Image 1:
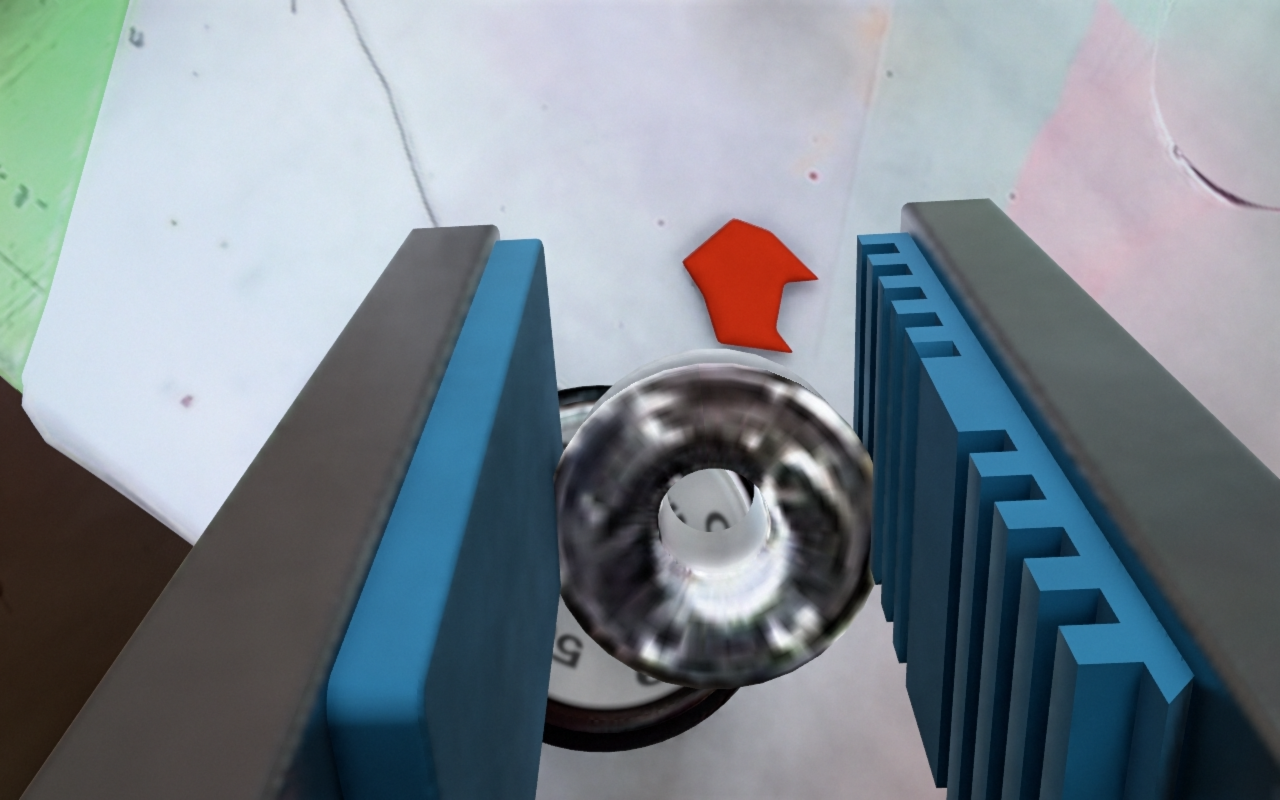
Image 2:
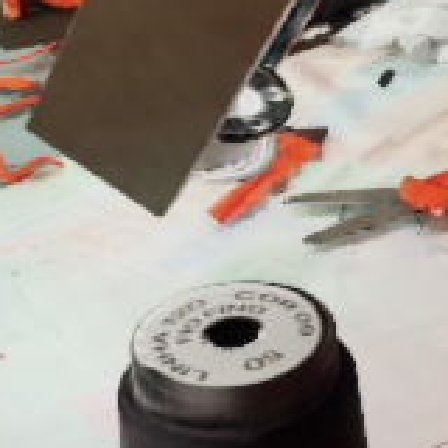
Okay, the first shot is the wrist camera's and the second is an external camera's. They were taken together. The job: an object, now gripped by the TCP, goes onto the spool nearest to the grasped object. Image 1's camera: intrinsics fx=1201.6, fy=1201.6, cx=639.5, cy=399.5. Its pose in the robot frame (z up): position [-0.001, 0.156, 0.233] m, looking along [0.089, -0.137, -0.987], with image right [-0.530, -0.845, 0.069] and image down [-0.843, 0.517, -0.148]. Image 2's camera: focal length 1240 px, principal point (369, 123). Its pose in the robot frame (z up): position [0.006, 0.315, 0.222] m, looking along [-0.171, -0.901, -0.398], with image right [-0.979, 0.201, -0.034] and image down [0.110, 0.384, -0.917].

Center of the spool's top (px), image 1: (606, 562)
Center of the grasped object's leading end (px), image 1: (710, 490)
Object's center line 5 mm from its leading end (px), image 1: (712, 510)
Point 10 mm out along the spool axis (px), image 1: (611, 561)
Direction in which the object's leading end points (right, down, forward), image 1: [0.03, -0.20, 0.98]
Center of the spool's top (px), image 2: (233, 333)
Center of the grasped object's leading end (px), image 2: (208, 139)
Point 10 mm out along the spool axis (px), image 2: (228, 277)
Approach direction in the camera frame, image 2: [0.03, 0.92, 0.40]
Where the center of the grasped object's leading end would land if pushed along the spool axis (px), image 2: (223, 307)
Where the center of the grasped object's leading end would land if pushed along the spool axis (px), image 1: (671, 512)
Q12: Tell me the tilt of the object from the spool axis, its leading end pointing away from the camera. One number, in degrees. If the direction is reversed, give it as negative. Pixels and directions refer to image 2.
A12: 15.2
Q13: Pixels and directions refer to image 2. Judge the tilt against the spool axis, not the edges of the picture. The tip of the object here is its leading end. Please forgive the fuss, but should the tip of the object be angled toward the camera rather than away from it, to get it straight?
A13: Yes
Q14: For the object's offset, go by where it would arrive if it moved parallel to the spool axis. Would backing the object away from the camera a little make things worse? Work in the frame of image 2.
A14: Yes
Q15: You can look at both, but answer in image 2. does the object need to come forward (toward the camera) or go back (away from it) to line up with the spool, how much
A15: forward, 7.9 mm
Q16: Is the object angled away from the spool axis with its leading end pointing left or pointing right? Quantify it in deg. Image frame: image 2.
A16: Left, 14.8°
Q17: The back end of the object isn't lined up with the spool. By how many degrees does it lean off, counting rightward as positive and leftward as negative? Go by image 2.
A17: +14.8°
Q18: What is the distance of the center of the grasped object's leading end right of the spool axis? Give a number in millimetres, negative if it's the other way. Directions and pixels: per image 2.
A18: -1.1
